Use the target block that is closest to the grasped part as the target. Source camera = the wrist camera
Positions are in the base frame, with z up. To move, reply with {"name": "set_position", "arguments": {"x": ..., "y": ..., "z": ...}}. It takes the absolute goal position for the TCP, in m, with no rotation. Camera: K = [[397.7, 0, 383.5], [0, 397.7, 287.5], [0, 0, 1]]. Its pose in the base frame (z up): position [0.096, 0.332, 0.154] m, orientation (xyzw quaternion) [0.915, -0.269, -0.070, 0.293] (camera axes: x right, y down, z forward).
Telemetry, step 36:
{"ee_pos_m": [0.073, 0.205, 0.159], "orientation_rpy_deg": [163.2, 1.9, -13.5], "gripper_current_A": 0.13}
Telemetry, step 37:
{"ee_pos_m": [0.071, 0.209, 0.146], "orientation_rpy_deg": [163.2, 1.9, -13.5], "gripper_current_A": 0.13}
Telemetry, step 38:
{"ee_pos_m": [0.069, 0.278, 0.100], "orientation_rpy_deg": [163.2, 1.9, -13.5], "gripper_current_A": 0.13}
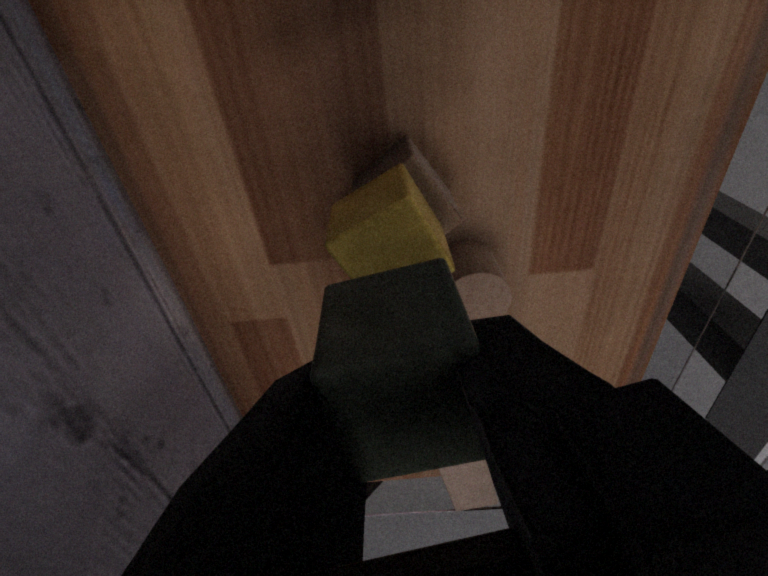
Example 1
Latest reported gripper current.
0.13 A
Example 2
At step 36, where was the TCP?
[0.073, 0.205, 0.159]
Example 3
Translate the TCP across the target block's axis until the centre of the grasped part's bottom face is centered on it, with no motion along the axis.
{"name": "set_position", "arguments": {"x": 0.069, "y": 0.278, "z": 0.100}}
